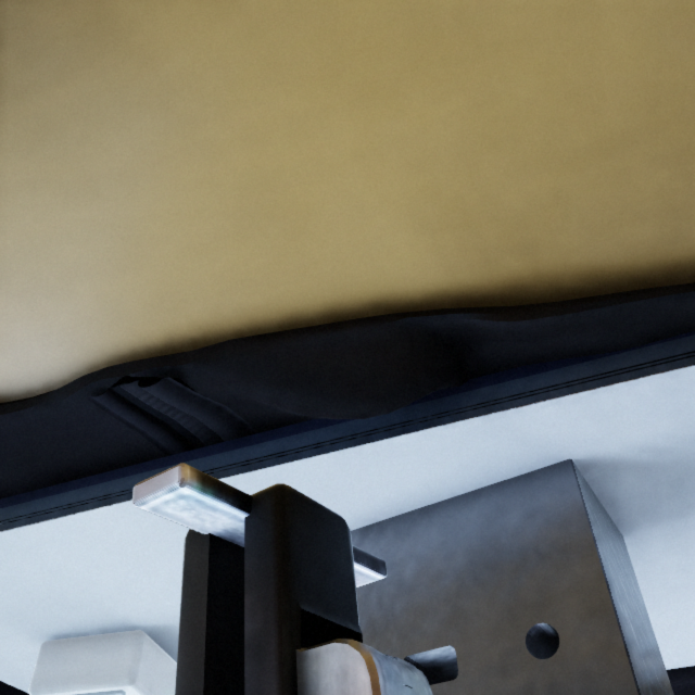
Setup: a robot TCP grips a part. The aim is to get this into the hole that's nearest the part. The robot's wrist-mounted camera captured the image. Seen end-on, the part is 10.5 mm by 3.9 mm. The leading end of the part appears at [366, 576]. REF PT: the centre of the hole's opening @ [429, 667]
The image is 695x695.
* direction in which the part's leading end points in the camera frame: [0.54, 0.46, 0.70]
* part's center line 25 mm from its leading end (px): [293, 544]
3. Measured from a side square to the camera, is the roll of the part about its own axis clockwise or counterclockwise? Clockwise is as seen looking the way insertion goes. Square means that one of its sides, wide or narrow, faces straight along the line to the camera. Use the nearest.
counterclockwise
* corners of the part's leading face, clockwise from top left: [343, 574], [386, 559], [389, 578], [346, 592]
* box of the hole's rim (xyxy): [402, 644, 459, 691]
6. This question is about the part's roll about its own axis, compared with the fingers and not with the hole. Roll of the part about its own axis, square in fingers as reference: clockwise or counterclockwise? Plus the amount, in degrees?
1° clockwise
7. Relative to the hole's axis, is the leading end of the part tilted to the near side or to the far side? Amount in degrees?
4° to the far side
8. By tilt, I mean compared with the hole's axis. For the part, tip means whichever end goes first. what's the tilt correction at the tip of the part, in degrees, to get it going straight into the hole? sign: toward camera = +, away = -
+4°
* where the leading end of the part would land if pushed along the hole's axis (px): [460, 645]
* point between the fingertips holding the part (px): [268, 524]
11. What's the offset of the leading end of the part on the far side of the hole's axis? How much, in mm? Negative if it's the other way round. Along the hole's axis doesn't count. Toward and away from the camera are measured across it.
-4
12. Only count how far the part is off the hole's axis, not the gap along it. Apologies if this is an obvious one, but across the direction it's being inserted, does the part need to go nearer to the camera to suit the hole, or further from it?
further
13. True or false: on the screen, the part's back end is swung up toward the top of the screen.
False
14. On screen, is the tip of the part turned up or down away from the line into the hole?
up
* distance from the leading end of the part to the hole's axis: 9 mm
